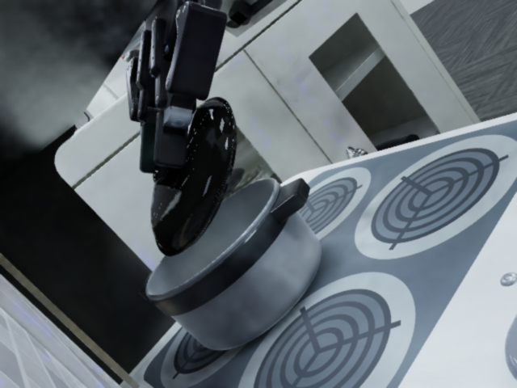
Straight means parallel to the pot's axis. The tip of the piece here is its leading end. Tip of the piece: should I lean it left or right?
Left.

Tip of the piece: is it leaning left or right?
Right.

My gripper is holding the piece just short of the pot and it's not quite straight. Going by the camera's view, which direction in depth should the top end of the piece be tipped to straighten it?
Away from the camera

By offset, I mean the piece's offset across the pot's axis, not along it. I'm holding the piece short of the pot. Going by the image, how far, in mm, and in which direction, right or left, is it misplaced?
19.8 mm, right

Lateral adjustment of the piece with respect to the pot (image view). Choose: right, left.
Left

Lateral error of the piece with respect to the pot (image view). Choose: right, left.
Right

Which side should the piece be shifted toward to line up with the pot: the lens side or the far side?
the lens side

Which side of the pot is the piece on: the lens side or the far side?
the far side
